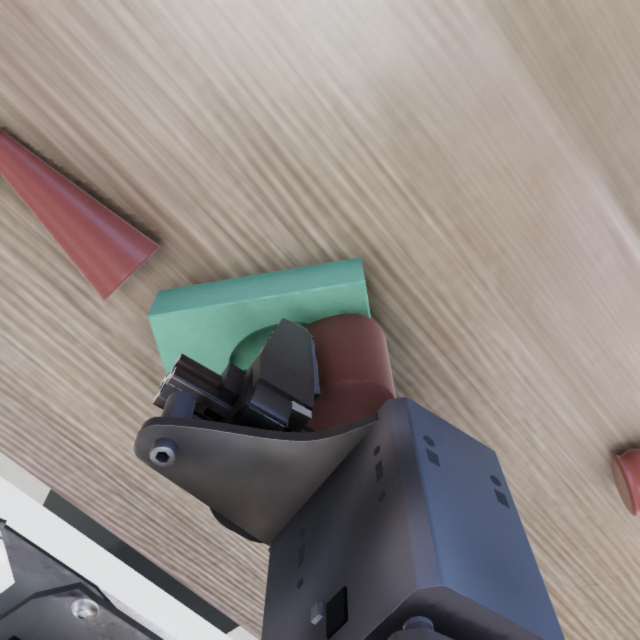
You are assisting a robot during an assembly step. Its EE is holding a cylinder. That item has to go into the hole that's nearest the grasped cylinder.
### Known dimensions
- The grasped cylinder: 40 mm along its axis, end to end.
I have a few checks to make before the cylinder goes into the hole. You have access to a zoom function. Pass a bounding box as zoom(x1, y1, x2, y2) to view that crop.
zoom(150, 180, 520, 550)
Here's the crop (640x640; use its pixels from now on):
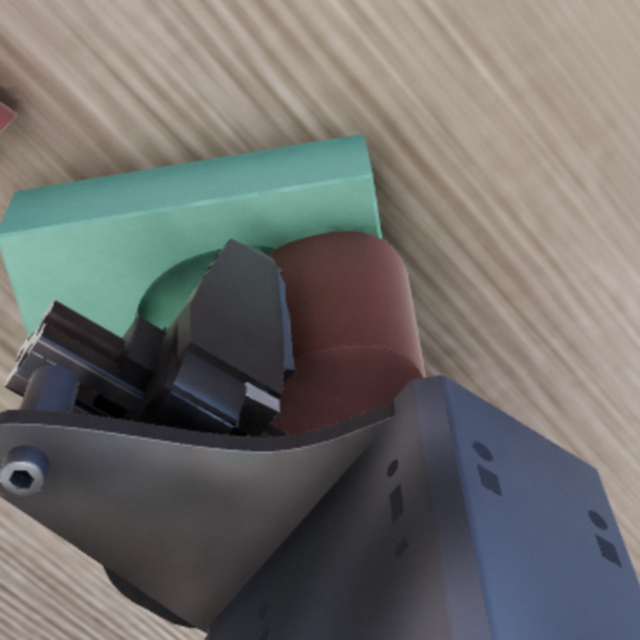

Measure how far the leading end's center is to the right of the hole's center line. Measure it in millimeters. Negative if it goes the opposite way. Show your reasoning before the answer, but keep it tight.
Leading end at [320, 319], hole at [226, 337]
Gap along the axis ≈ 1.8 mm
Pushed straight in, it lands at [320, 314]
Its miss has a component of 94.2 px right
Scale that way ≈ 5.17 px/mm
Offset = 94.2 / 5.17 = 18.2 mm
Final answer: 18.2

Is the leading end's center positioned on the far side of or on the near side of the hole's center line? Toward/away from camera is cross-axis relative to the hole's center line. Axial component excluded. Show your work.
Leading end at [320, 319], hole at [226, 337]
Gap along the axis ≈ 1.8 mm
Pushed straight in, it lands at [320, 314]
Its miss has a component of 20.7 px to the near side
Scale that way ≈ 4.42 px/mm
Offset = 20.7 / 4.42 = 4.7 mm
Final answer: Near side
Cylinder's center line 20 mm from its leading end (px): [326, 377]
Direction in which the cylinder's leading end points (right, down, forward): [-0.02, -0.45, 0.89]
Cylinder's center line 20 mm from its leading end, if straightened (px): [326, 378]
